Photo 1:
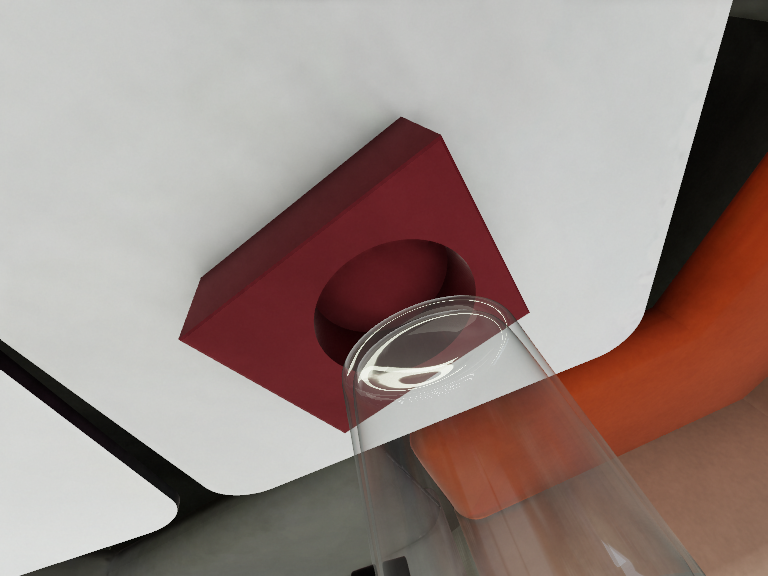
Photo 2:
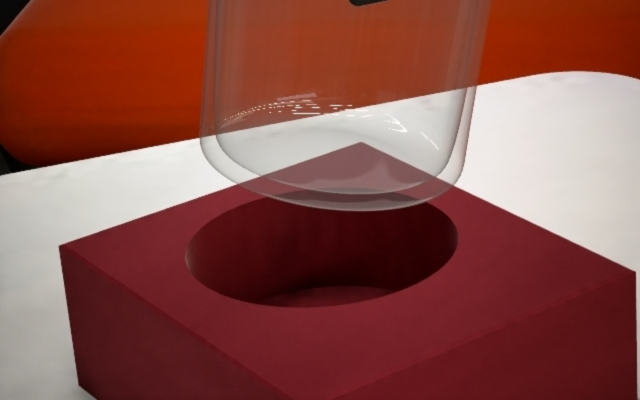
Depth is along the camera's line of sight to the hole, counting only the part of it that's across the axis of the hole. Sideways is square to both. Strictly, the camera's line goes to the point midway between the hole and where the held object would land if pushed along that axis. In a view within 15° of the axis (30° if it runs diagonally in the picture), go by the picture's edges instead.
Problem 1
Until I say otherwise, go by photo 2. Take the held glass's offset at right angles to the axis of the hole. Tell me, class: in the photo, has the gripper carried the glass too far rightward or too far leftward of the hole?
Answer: It has carried it too far rightward.
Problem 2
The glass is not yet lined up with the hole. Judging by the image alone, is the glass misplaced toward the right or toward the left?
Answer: Toward the right
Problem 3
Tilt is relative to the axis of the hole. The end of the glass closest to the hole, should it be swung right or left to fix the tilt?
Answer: It should be swung right.
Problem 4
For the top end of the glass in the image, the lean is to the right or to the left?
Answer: right
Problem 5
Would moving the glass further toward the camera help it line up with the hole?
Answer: Yes
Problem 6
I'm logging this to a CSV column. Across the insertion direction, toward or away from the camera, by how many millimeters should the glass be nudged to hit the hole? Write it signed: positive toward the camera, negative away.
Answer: 6.3
